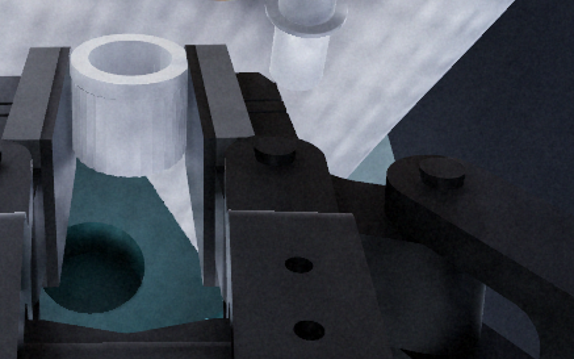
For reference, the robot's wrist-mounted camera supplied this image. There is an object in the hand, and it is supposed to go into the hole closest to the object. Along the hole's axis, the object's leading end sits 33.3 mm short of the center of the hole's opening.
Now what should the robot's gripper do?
Tilt the object's back end 18° to the near side, pivoting on its leading end. Move the object 7 mm left and 1 mm to the far side. Then push it straight in.
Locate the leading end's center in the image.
(129, 148)
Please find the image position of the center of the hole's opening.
(91, 265)
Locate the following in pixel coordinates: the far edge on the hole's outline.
(91, 222)
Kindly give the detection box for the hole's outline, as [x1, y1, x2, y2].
[38, 222, 144, 313]
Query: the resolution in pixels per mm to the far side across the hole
4.6
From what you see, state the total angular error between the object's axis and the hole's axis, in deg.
18°
